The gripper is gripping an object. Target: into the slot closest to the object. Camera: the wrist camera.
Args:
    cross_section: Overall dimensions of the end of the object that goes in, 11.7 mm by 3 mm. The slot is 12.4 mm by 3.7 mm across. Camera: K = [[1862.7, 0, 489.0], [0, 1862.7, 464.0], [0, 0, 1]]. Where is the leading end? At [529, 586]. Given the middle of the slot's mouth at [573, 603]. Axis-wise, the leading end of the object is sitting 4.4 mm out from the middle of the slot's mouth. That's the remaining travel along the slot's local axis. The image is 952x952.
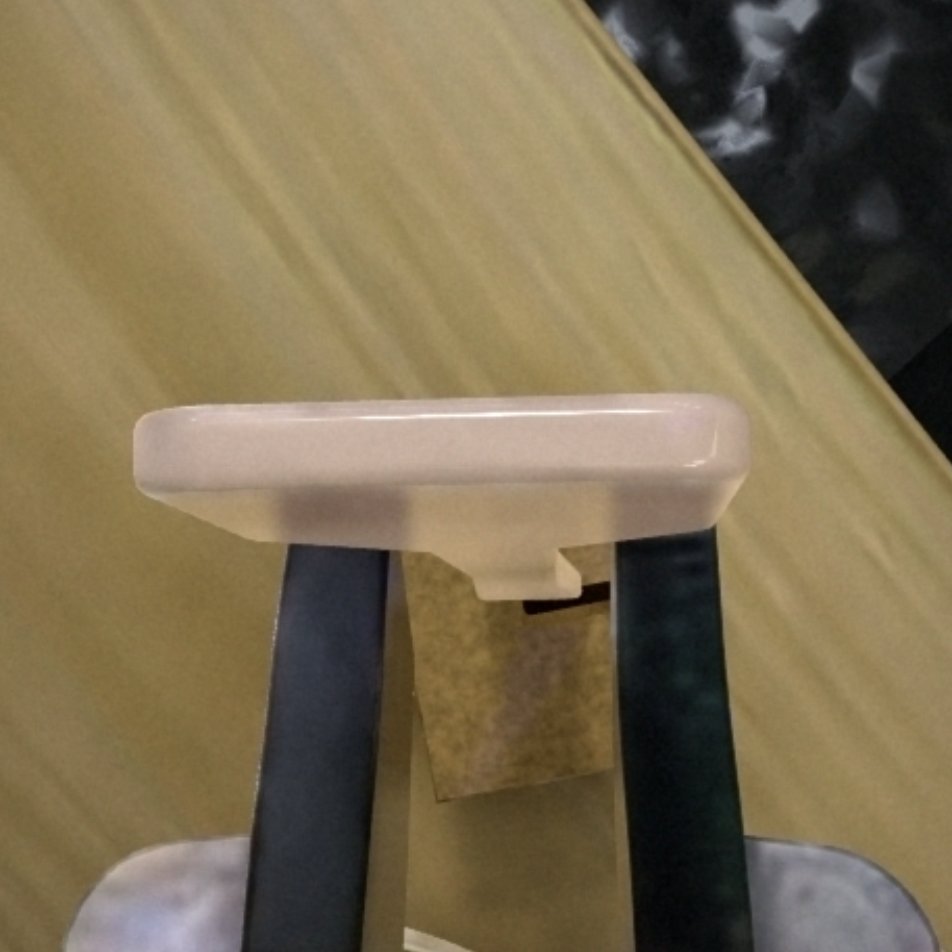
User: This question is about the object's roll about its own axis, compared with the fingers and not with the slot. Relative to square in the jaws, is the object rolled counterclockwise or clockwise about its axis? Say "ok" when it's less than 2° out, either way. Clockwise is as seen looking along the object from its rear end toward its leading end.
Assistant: ok

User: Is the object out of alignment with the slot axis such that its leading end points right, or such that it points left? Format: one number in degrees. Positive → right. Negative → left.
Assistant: 1

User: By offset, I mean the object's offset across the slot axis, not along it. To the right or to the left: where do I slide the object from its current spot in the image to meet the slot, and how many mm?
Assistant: To the right, 5.1 mm

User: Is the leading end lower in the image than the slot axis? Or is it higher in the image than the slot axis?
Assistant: Higher

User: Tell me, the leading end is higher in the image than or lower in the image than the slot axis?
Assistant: Higher

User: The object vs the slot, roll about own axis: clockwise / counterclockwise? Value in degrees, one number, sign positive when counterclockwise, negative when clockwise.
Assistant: -10

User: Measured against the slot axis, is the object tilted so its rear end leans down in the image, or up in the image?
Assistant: Up

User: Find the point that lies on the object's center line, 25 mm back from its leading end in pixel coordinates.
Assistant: [523, 577]

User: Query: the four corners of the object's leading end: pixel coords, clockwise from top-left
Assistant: [481, 574], [576, 572], [577, 598], [482, 600]

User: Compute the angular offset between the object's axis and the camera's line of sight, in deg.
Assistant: 2

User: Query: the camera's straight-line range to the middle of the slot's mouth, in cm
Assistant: 21.6 cm

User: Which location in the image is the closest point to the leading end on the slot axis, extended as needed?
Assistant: [573, 607]

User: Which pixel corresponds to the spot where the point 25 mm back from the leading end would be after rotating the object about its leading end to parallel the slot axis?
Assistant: [527, 605]

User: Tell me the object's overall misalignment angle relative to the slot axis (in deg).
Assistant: 6
